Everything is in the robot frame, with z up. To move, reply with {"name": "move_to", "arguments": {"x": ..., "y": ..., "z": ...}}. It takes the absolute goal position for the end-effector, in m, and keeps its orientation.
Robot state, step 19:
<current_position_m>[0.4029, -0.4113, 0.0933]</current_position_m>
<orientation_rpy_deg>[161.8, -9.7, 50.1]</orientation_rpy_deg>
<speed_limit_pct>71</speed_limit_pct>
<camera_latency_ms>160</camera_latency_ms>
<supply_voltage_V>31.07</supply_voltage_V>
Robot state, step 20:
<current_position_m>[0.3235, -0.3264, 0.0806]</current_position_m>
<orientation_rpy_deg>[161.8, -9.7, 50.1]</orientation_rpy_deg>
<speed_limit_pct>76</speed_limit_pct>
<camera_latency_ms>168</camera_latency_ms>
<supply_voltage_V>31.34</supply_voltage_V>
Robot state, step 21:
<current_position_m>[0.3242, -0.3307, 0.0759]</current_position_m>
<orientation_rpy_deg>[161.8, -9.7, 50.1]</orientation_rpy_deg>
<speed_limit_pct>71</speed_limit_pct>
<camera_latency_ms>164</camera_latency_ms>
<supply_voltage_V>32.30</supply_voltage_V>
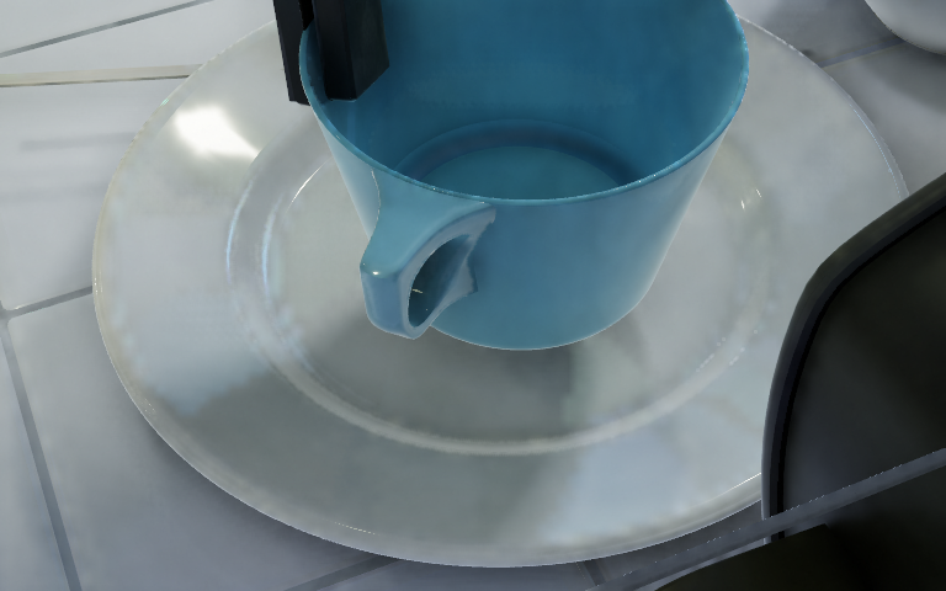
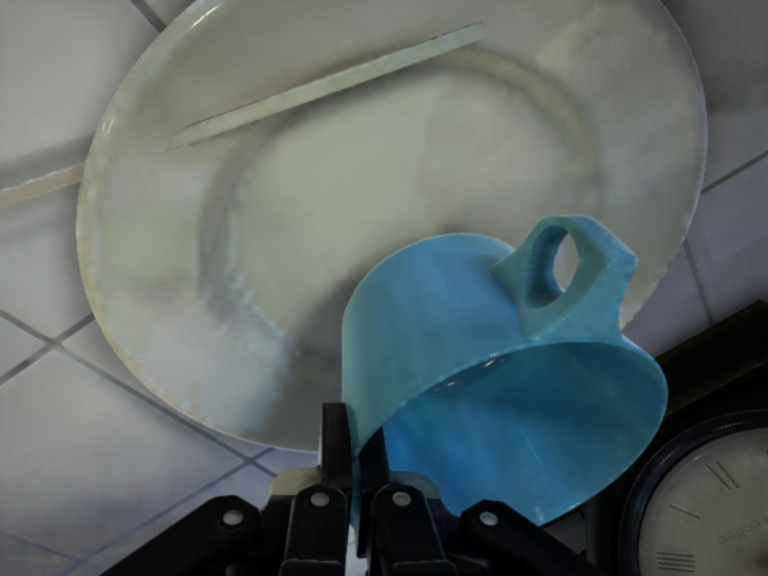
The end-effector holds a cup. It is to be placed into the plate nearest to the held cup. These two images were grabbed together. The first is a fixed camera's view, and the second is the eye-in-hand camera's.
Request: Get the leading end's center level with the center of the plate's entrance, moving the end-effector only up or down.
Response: {"name": "move_to", "arguments": {"x": 0.3242, "y": -0.3307, "z": 0.0714}}

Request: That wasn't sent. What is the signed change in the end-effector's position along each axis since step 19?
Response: [-0.0787, 0.0806, -0.0174]

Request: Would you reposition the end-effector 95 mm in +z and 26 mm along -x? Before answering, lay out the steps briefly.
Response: Now at [0.3242, -0.3307, 0.0759]
Move by [-0.0260, 0.0000, 0.0950]
x: 0.3242 - 0.0260 = 0.2982
y: -0.3307 + 0.0000 = -0.3307
z: 0.0759 + 0.0950 = 0.1709
Answer: {"name": "move_to", "arguments": {"x": 0.2982, "y": -0.3307, "z": 0.1709}}

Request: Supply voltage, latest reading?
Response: 32.30 V
